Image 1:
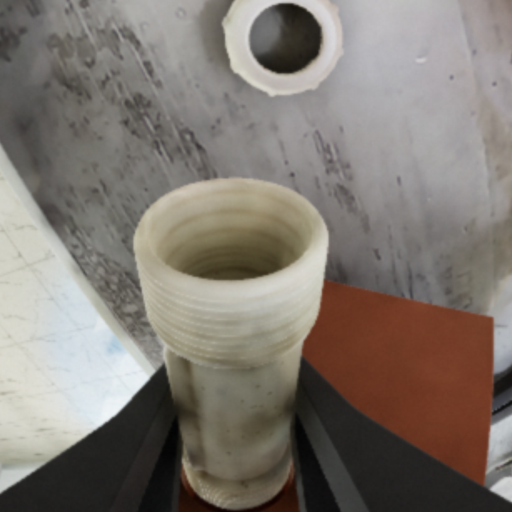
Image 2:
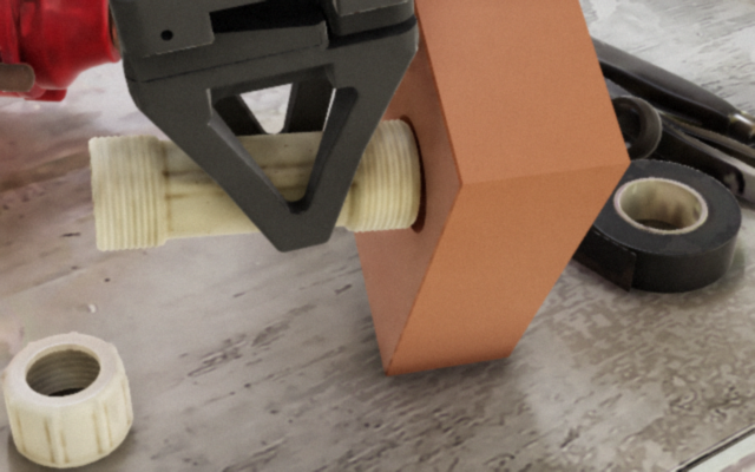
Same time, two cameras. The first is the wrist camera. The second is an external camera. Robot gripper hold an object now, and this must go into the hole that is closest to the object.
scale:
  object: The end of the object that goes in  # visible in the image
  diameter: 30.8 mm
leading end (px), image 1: (237, 464)
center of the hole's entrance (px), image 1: (237, 465)
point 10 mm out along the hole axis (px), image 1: (236, 449)
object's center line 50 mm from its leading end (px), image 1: (235, 367)
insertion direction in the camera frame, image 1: [0.04, 0.87, 0.48]
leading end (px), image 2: (406, 173)
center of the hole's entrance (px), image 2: (410, 174)
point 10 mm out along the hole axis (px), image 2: (376, 178)
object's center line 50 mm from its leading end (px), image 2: (230, 185)
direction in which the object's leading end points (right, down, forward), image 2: [0.97, -0.07, 0.23]
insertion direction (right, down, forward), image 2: [0.97, -0.13, 0.20]
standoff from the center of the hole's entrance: 1.0 mm
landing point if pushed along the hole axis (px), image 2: (410, 173)
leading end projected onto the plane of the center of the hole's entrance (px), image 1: (237, 465)
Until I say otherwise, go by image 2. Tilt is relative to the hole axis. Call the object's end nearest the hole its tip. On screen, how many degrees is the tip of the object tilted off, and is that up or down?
3°, down
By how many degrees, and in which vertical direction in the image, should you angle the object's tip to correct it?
3° up
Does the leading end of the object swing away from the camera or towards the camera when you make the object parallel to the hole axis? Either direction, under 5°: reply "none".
none
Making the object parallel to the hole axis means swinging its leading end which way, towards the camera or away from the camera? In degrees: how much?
towards, 1°
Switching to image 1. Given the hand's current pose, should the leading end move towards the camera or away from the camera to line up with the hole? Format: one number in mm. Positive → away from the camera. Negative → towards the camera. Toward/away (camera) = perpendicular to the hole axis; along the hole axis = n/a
+0.1
